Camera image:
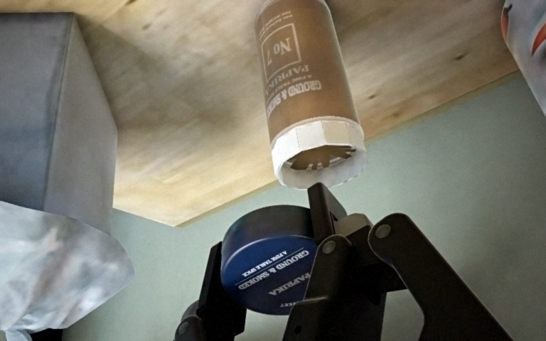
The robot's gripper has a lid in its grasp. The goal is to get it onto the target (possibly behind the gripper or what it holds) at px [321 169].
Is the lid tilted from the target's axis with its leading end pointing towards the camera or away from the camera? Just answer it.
away
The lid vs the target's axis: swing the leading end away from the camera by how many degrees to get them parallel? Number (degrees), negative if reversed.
-24
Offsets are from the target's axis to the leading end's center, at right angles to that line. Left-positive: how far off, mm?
24.1 mm
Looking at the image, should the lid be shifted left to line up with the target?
No
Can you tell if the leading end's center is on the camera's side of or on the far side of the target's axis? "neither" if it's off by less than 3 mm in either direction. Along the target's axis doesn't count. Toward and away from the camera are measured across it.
camera's side
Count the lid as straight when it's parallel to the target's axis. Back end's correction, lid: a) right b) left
a
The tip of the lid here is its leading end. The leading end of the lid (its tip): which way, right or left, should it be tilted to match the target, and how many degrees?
Left, 2°
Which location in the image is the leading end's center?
(282, 249)
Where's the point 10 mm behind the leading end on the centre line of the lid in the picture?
(283, 267)
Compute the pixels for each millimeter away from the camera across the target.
1.0
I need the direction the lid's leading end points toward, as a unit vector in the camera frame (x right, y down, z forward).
[-0.03, -0.60, 0.80]
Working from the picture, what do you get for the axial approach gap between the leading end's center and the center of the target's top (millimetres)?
38.7
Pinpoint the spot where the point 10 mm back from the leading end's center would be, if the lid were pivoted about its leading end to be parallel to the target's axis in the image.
(285, 272)
